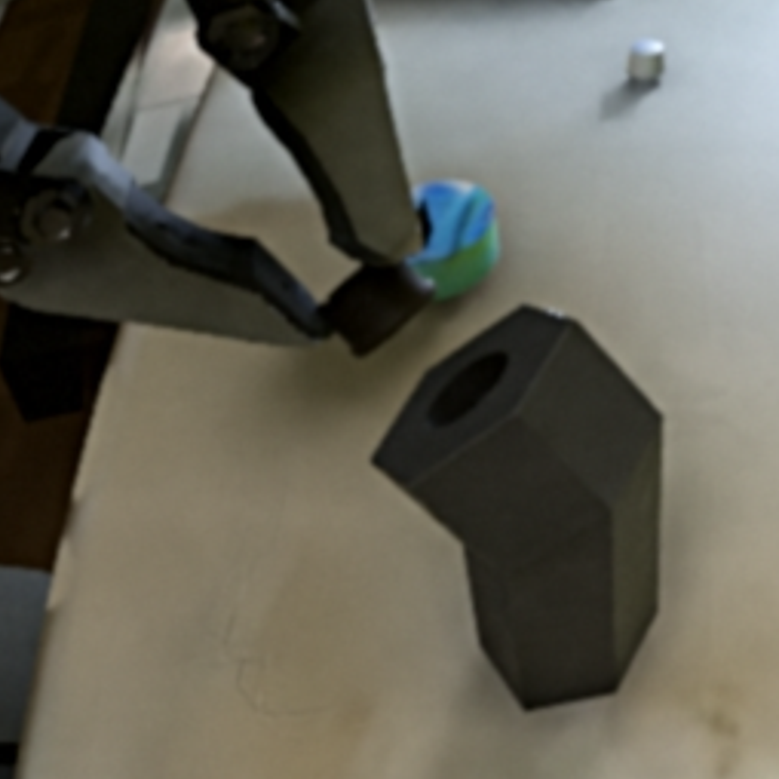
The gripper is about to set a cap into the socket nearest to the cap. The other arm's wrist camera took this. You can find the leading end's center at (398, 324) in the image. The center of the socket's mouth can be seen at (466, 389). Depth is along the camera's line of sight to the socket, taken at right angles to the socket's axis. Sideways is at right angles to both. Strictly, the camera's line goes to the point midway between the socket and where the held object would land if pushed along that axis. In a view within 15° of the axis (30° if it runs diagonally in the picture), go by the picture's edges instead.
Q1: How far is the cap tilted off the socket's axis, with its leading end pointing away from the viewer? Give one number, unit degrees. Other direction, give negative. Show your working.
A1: If it were straight, the cap would be seen about 72° from end-on
It's seen about 84° from end-on
Its tail end leans 84 - 72 = 12° away from the viewer, so its leading end points toward the viewer
Answer: -12
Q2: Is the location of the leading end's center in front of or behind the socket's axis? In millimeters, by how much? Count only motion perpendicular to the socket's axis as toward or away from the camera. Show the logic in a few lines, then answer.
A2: Leading end at (398, 324), socket at (466, 389)
Gap along the axis ≈ 17.9 mm
Pushed straight in, it lands at (471, 394)
Its miss has a component of 7.5 px toward the viewer
Scale that way ≈ 2.18 px/mm
Offset = 7.5 / 2.18 = 3.4 mm
Answer: 3.4 mm in front
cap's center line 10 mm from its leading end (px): (355, 281)
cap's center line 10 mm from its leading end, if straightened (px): (355, 284)
